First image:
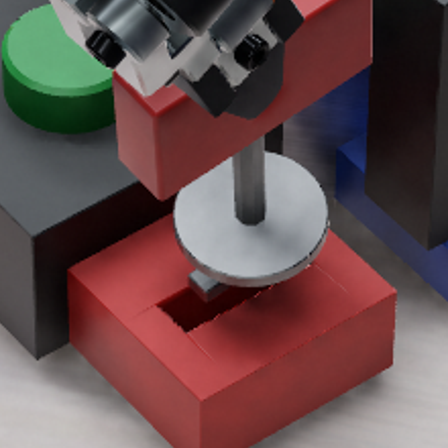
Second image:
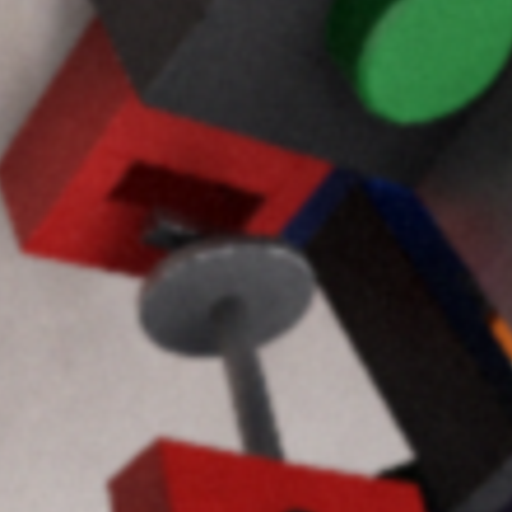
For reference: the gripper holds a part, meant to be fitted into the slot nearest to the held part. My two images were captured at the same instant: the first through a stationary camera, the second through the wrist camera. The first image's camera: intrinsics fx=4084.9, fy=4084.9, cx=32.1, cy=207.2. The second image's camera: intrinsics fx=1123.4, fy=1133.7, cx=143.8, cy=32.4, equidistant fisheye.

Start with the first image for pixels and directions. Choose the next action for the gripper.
Swing the part's rear end 10° farther from the camera, pivoting on its leading end. Move the part 3 mm left. Then push it straight in.

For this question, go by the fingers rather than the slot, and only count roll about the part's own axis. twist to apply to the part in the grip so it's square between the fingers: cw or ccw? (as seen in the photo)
ccw

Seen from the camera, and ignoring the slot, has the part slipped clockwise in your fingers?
Yes
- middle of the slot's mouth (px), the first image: (235, 283)
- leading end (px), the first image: (252, 262)
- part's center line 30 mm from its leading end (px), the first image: (248, 161)
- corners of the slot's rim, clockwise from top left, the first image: (158, 304), (284, 236), (311, 262), (186, 331)
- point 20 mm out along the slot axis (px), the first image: (236, 201)
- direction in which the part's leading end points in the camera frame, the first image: [0.07, 0.57, 0.82]
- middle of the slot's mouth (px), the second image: (191, 198)
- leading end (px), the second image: (209, 229)
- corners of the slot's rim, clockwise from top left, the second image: (135, 161), (269, 197), (241, 231), (107, 198)
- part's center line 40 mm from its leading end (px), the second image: (264, 455)
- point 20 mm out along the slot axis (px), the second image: (239, 294)
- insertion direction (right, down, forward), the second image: [-0.31, -0.58, 0.75]
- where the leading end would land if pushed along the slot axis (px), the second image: (198, 208)
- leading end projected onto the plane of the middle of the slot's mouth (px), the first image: (252, 281)
